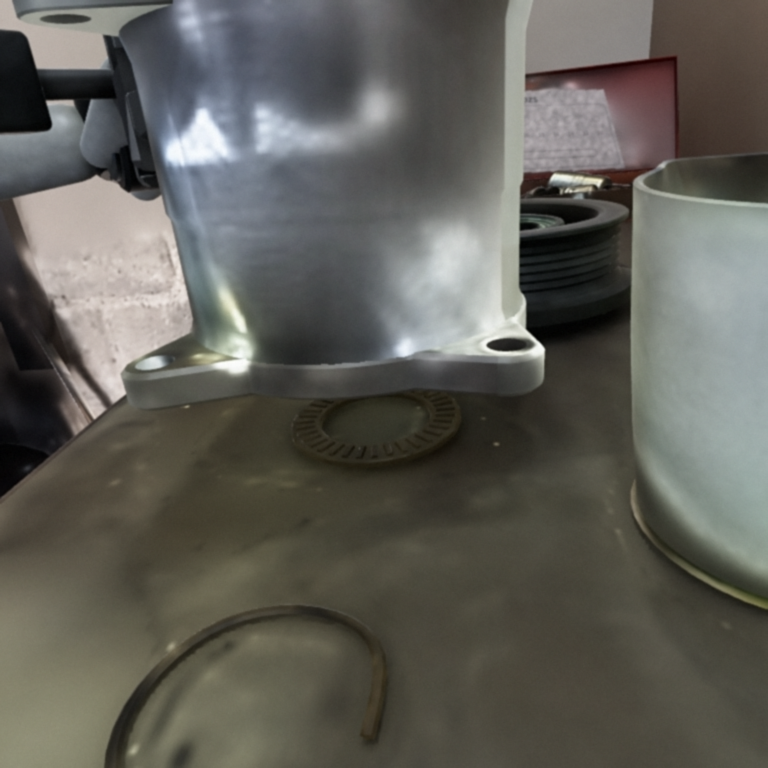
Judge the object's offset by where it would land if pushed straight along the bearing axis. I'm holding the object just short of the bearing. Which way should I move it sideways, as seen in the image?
Right.
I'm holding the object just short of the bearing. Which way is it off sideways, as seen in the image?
Left.
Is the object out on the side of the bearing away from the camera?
Yes
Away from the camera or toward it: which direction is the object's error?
Away from the camera.
